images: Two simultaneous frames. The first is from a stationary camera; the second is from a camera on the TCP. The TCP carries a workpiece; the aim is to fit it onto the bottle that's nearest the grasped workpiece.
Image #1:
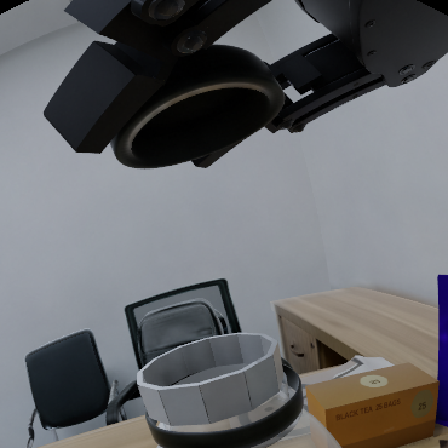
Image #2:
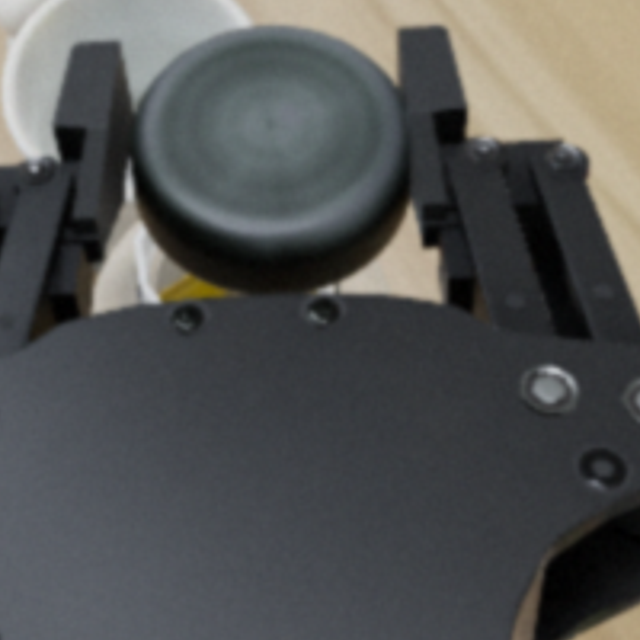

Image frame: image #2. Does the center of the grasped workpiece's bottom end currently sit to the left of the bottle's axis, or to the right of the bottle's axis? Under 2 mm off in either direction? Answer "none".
Right
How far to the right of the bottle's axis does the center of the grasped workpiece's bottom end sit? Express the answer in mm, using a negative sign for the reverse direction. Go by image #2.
9.0
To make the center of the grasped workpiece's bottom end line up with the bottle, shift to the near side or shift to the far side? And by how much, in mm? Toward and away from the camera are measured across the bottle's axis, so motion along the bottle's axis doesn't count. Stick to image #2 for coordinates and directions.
Far side, 10.1 mm
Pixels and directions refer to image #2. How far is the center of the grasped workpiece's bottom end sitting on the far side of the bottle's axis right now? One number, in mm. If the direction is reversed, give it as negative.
-10.1
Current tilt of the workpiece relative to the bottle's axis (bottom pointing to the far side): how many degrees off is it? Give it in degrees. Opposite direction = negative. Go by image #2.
-10
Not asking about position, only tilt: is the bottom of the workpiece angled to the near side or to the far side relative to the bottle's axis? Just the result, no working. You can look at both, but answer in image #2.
Near side
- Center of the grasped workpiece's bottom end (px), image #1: [201, 128]
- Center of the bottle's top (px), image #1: [205, 355]
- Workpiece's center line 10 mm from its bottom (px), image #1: [186, 99]
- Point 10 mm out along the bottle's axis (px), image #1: [194, 317]
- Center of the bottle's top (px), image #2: [226, 249]
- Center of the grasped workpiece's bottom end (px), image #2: [272, 175]
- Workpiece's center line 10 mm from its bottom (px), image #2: [271, 136]
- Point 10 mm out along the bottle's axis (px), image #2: [223, 230]
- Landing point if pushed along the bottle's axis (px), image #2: [277, 294]
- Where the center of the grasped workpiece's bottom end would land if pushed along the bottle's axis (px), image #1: [254, 339]
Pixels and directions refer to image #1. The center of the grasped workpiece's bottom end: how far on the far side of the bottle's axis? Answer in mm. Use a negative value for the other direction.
4.4
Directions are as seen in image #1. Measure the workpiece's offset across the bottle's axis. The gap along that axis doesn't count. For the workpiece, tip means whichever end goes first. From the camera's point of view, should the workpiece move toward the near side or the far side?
Toward the near side.
